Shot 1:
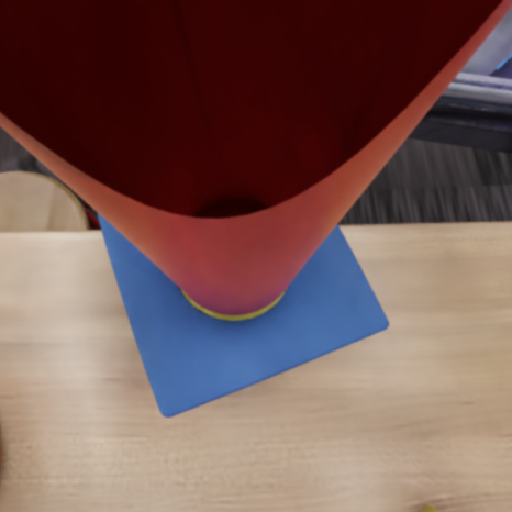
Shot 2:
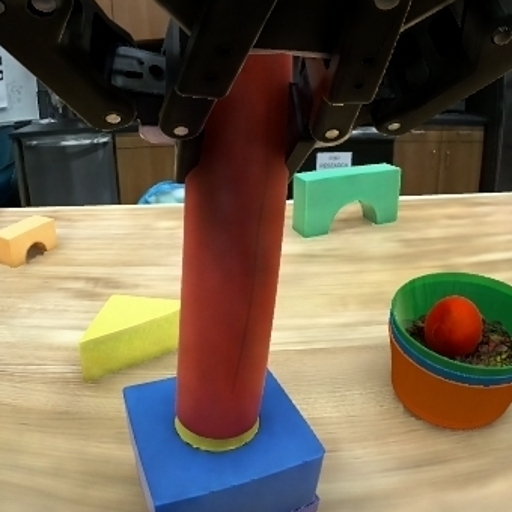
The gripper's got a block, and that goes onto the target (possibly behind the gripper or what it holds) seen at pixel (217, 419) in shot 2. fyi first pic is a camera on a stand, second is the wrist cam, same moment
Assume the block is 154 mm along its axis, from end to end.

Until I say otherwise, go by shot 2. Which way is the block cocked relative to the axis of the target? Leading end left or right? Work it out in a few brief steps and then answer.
Leading end at (217, 411)
50 mm back along its center line: (227, 317)
If it were straight, that would be at (216, 320)
The difference has a component of 10.8 px right
At about 2.56 px/mm, that's 10.8 / 2.56 = 4.2 mm
Its top leans asin(4.2 / 50) = 5° that way, so its leading end points left
Answer: left
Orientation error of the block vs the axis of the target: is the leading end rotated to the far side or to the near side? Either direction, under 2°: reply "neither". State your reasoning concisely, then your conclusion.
Leading end at (217, 411)
50 mm back along its center line: (227, 317)
If it were straight, that would be at (216, 320)
The difference has a component of 3.0 px to the far side
At about 1.39 px/mm, that's 3.0 / 1.39 = 2.2 mm
Its top leans asin(2.2 / 50) = 3° that way, so its leading end points to the near side
Answer: near side
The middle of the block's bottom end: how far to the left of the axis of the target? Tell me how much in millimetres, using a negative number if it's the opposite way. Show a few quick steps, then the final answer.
Leading end at (217, 411), target at (217, 419)
Gap along the axis ≈ 5.5 mm
Pushed straight on, it lands at (216, 419)
Its miss has a component of 0.5 px left
Scale that way ≈ 2.21 px/mm
Offset = 0.5 / 2.21 = 0.2 mm
Answer: +0.2
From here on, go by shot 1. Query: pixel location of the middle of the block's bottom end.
(233, 255)
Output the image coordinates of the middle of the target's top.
(232, 263)
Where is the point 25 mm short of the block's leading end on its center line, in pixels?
(229, 208)
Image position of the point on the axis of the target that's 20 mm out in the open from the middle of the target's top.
(235, 230)
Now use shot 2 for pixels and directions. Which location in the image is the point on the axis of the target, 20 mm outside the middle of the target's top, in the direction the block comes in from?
(217, 387)
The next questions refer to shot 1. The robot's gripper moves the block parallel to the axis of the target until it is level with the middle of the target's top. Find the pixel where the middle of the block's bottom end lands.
(232, 262)
